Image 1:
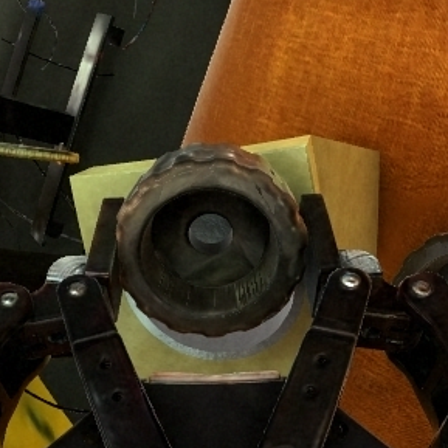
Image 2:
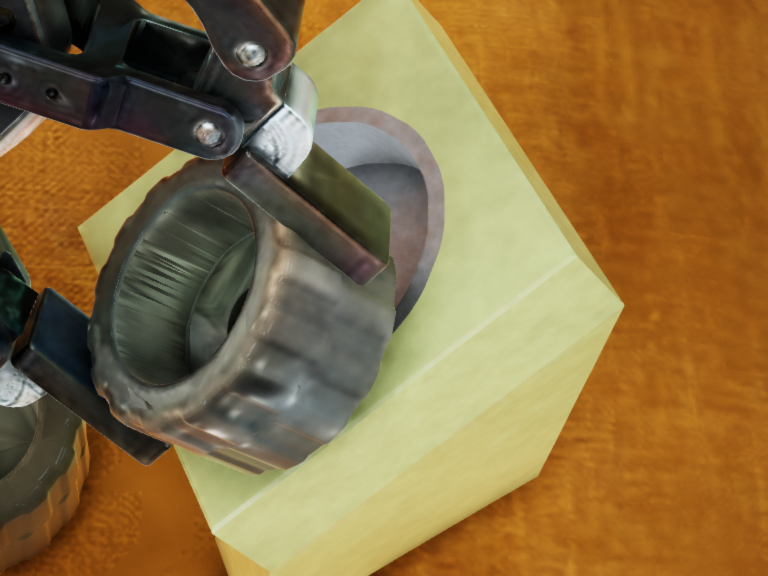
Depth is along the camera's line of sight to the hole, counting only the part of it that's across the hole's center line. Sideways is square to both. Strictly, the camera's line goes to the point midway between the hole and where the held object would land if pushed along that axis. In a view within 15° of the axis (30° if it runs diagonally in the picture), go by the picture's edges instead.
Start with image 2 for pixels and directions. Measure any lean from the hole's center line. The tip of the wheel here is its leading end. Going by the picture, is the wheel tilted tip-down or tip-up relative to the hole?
tip-up
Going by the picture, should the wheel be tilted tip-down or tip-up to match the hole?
tip-down
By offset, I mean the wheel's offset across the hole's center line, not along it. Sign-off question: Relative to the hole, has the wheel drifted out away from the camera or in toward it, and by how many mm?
In toward the camera, 22 mm
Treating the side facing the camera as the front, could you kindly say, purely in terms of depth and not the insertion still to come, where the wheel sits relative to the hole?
In front of it
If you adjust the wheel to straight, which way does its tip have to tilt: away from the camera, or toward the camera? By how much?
Away from the camera, 6 degrees
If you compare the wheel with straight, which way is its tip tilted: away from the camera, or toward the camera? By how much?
Toward the camera, 6 degrees
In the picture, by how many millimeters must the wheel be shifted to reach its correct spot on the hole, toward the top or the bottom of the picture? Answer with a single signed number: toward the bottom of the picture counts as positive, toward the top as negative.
-15 mm
